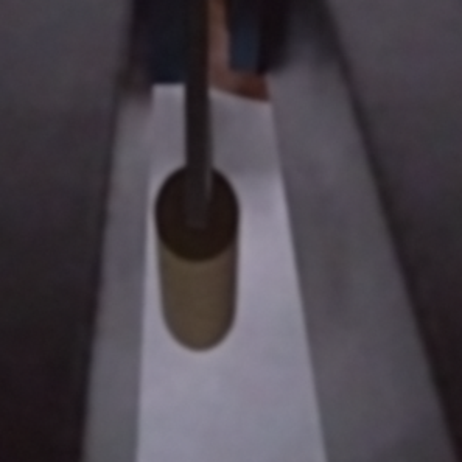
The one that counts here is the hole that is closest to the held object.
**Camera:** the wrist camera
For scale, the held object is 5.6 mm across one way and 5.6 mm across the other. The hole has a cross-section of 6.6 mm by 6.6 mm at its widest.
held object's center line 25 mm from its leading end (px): x=197, y=157
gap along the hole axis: 1.7 mm
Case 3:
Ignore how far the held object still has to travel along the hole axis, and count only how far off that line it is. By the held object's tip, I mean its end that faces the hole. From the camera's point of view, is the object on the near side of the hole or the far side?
The near side.
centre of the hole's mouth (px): x=196, y=209
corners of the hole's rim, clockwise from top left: x=185, y=193, x=210, y=196, x=208, y=225, x=182, y=222
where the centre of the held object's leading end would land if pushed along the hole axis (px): x=197, y=218
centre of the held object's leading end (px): x=197, y=214
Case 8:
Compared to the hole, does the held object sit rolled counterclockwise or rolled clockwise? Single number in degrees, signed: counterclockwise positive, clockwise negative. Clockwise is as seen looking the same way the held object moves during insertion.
-2
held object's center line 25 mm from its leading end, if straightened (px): x=196, y=155
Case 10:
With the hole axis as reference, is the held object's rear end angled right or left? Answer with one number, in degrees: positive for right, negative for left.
1
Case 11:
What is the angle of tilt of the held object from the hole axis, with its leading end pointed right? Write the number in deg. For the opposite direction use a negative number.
-1
